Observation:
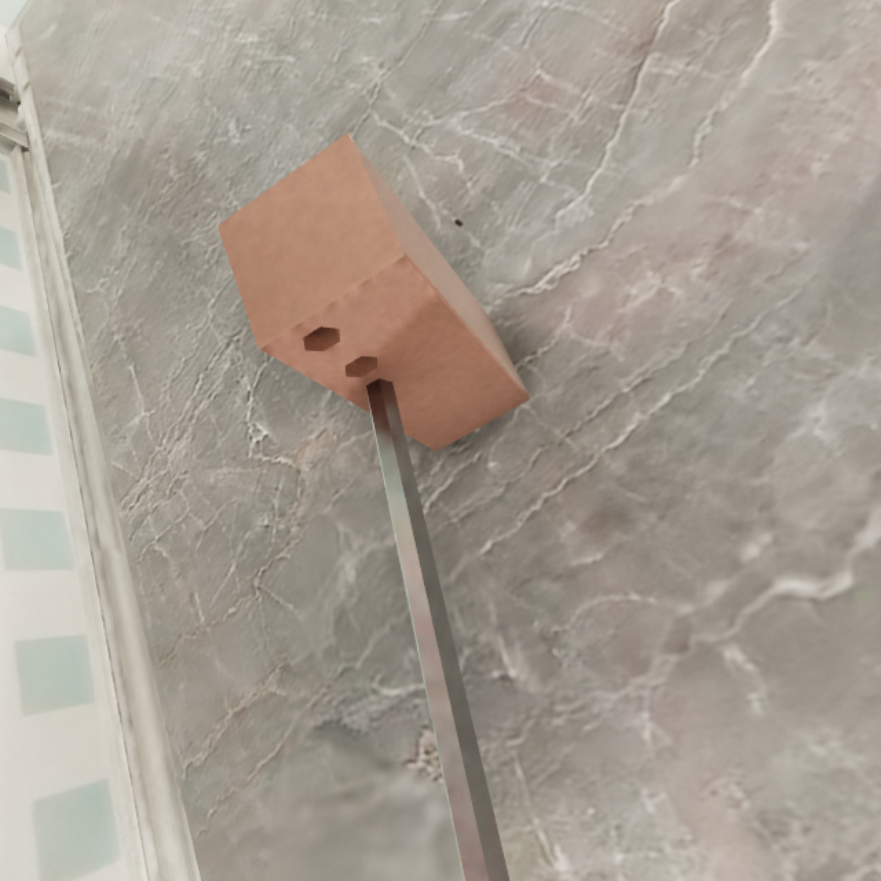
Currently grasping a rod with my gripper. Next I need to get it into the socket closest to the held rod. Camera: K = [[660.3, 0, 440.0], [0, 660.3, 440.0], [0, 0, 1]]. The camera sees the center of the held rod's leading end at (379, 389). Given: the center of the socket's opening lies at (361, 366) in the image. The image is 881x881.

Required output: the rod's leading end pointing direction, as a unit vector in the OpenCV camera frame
[-0.21, -0.76, 0.61]
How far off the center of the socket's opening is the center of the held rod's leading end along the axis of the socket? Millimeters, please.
3.0 mm
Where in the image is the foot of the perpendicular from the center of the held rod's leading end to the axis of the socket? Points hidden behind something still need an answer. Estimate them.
(367, 381)
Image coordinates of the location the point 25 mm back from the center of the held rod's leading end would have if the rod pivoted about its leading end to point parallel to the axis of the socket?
(433, 519)
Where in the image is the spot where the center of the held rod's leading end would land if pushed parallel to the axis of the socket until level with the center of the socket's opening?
(373, 374)
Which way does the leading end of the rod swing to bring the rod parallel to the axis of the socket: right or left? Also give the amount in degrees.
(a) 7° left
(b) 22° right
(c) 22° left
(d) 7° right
a
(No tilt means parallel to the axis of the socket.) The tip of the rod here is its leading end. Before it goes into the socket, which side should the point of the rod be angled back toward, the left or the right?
It should be angled back toward the left.
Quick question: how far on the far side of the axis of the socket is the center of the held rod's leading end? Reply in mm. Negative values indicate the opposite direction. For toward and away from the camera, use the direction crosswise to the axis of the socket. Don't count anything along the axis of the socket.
+3.9
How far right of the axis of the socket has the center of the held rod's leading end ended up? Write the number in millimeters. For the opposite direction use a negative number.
+1.4
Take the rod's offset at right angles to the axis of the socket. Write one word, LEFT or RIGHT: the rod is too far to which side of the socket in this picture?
RIGHT
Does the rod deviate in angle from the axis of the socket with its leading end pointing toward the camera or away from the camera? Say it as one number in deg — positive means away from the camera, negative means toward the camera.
+15
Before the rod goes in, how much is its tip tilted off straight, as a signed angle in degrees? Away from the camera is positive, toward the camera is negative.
+15°
